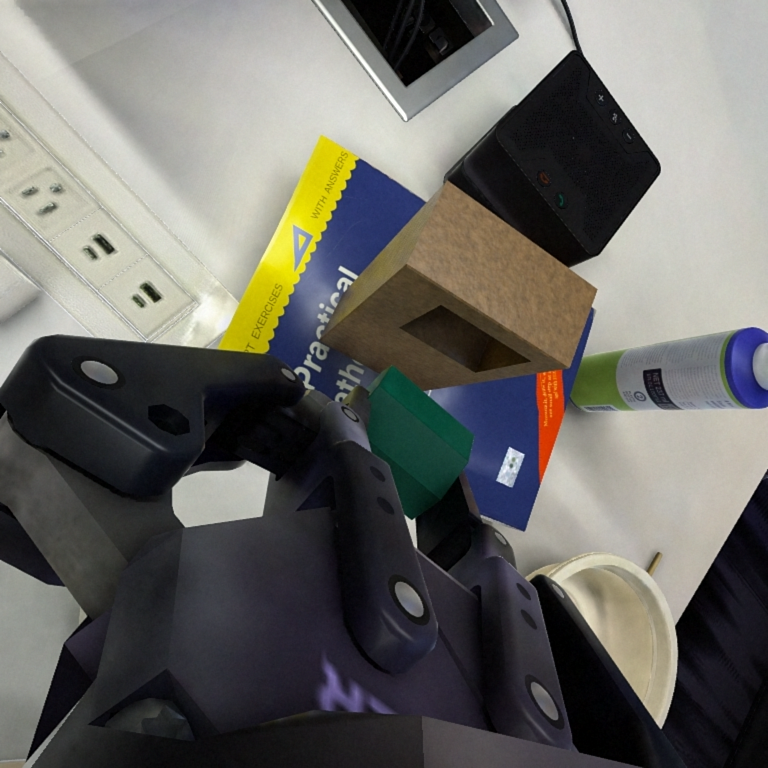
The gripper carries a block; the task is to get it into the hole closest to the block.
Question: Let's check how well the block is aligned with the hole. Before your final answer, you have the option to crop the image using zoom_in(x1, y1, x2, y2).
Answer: zoom_in(350, 200, 650, 500)
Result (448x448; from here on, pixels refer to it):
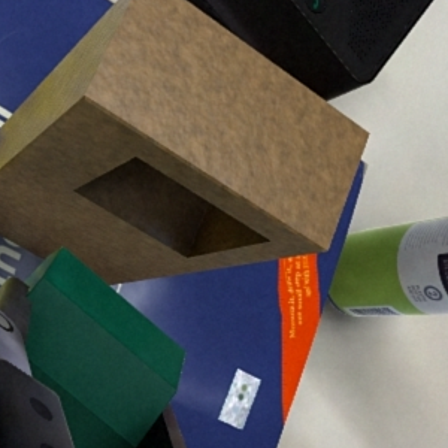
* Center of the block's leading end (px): (116, 301)
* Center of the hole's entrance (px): (165, 214)
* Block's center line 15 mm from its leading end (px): (79, 347)
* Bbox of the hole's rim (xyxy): [72, 156, 271, 258]
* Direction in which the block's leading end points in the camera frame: [0.62, -0.76, 0.20]
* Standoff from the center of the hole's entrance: 29.2 mm
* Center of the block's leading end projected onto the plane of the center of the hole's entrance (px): (159, 201)
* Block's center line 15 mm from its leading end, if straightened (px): (92, 355)
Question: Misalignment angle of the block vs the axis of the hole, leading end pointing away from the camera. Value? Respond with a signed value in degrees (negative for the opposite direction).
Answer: +0.4
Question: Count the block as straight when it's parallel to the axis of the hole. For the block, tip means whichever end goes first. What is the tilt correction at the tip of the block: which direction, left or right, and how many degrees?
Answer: Left, 14.3°
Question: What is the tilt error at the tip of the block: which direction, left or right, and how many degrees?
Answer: Right, 14.3°
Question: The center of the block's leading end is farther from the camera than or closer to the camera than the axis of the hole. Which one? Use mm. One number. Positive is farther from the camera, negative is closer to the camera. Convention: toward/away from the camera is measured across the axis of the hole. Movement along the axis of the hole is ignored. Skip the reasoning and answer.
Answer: -6.5
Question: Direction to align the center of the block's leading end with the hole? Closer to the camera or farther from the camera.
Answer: Farther
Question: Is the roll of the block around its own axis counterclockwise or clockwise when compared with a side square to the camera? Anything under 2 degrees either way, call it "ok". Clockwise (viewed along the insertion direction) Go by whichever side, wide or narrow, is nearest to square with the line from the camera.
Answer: Clockwise
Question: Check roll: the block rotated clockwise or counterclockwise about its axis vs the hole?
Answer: Counterclockwise
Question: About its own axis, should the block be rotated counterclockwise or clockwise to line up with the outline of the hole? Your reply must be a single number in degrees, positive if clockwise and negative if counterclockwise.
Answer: +7.7
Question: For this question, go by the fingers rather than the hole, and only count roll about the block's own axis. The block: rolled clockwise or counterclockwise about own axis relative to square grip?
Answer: Counterclockwise
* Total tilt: 14.3 degrees
